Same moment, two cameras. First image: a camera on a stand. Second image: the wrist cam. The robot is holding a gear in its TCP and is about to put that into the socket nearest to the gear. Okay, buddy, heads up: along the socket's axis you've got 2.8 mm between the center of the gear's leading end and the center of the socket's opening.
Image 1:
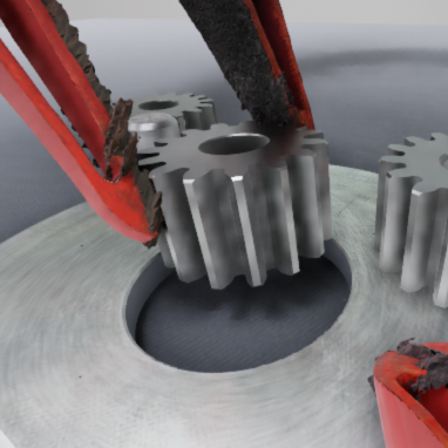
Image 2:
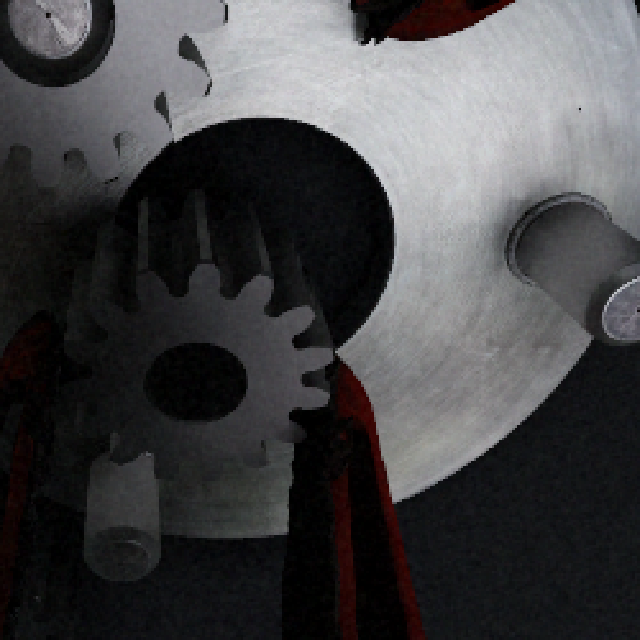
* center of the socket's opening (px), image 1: [245, 276]
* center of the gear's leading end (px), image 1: [251, 237]
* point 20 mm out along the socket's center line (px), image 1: [232, 202]
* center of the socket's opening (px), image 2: [248, 263]
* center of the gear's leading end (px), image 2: [189, 299]
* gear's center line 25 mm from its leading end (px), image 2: [195, 383]
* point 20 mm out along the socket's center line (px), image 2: [265, 317]
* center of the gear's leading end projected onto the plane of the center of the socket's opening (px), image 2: [188, 292]
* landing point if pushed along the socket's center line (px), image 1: [253, 246]
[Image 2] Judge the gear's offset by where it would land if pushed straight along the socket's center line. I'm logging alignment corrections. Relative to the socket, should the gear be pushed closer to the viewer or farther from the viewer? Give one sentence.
It should be pushed closer to the viewer.
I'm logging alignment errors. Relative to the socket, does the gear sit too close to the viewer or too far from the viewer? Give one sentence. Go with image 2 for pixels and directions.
It sits too far from the viewer.
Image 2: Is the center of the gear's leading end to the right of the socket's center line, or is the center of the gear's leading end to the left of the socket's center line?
left
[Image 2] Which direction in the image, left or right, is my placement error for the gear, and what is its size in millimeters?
Left, 11.8 mm
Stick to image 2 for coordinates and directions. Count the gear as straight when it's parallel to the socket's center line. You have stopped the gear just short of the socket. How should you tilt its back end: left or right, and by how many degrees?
Right, 2°
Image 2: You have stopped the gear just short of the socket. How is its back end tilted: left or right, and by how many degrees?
Left, 2°
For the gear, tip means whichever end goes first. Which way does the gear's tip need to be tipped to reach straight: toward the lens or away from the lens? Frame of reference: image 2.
Away from the lens, by 3°.
